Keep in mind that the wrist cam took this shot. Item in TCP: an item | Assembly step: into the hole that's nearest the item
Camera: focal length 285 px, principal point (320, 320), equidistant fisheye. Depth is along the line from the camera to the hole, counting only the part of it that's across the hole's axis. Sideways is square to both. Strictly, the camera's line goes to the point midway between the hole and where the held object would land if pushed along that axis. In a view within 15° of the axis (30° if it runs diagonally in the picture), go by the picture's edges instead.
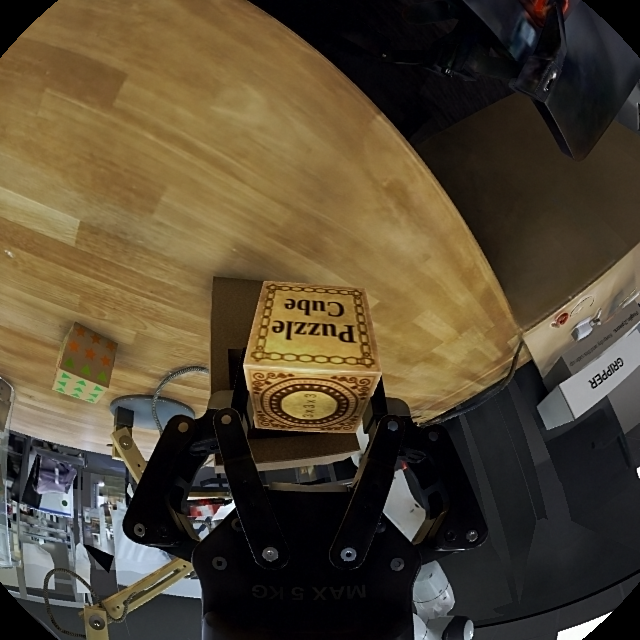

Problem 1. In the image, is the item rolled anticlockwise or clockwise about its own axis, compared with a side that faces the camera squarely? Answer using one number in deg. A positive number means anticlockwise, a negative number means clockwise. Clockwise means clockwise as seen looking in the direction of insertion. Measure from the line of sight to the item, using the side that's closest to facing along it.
3

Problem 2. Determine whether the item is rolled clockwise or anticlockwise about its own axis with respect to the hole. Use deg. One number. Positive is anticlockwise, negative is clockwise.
-14

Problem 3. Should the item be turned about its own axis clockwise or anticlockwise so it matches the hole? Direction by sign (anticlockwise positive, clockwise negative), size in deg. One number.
14

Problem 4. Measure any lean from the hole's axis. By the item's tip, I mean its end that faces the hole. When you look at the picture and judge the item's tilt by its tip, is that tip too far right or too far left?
The tip is too far right.

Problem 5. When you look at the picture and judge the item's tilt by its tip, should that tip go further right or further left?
The tip should go further left.

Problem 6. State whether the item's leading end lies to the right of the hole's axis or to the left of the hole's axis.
right

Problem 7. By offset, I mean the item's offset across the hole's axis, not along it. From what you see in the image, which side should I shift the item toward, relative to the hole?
The left

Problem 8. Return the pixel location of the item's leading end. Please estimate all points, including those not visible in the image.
(307, 388)

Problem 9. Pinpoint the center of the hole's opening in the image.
(276, 390)

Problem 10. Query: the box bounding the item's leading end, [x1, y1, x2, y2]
[255, 349, 356, 433]

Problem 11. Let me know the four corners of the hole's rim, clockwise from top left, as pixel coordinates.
(227, 348), (310, 351), (330, 432), (234, 439)

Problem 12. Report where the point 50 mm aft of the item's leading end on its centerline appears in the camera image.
(313, 331)

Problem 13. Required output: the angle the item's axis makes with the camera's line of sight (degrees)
34°

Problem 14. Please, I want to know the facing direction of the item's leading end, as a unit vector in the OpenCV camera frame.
[-0.09, 0.74, 0.67]

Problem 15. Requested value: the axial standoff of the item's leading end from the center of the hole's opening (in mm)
11.2 mm

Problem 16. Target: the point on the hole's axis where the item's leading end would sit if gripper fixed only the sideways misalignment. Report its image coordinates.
(280, 382)

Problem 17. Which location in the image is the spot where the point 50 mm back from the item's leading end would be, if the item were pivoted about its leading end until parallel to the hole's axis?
(338, 342)
